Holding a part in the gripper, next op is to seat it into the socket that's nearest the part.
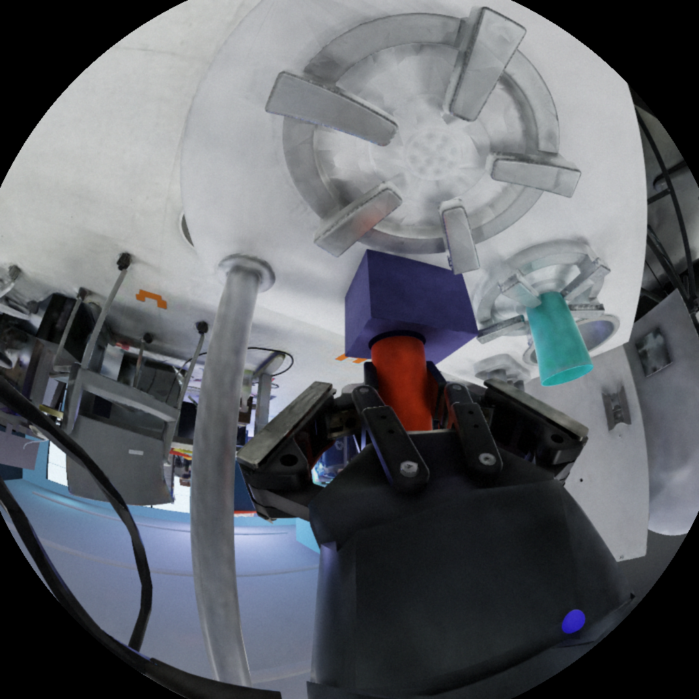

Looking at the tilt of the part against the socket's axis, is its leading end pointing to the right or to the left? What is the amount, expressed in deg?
0 degrees
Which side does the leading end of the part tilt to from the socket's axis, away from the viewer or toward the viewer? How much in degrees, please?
0 degrees
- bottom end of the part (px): [397, 347]
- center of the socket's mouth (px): [397, 344]
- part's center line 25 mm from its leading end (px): [400, 383]
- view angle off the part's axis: 66 degrees
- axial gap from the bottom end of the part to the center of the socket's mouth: 0.9 mm
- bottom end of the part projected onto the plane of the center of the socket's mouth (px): [397, 345]
